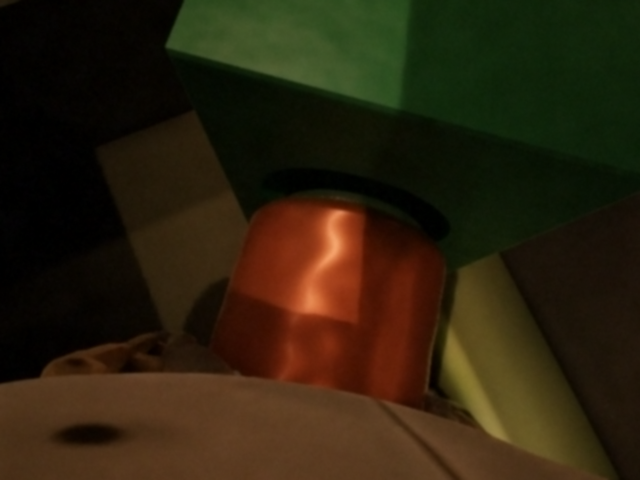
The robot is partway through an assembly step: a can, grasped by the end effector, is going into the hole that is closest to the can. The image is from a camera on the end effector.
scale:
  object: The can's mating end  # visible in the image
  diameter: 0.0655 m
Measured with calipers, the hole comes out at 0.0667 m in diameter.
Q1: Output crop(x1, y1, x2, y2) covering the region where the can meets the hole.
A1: crop(150, 120, 500, 470)
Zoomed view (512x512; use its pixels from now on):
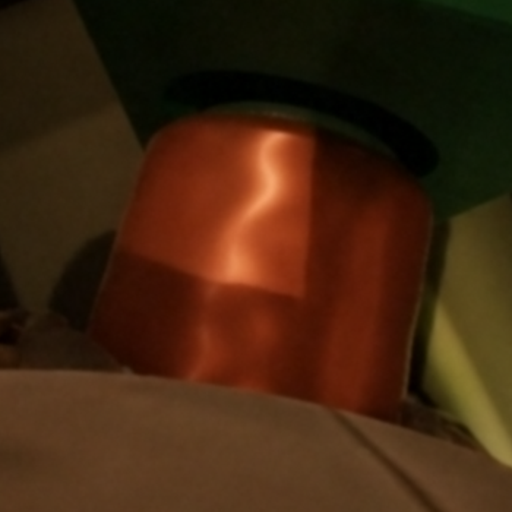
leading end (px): (294, 150)
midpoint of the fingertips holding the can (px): (221, 389)
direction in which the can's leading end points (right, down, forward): [0.25, -0.92, 0.31]
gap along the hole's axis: 4 mm
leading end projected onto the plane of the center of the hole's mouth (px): (299, 133)

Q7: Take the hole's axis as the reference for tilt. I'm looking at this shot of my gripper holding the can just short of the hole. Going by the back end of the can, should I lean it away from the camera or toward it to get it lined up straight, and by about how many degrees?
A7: Away from the camera, 5°

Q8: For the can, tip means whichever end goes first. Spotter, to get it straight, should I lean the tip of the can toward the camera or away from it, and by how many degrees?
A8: Toward the camera, 5°

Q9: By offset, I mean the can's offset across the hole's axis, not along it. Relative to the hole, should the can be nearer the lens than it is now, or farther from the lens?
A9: Farther

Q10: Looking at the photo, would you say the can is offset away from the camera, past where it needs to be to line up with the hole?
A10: No

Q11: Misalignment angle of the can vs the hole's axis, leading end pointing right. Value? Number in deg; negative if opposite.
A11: -1
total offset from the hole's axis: 3 mm
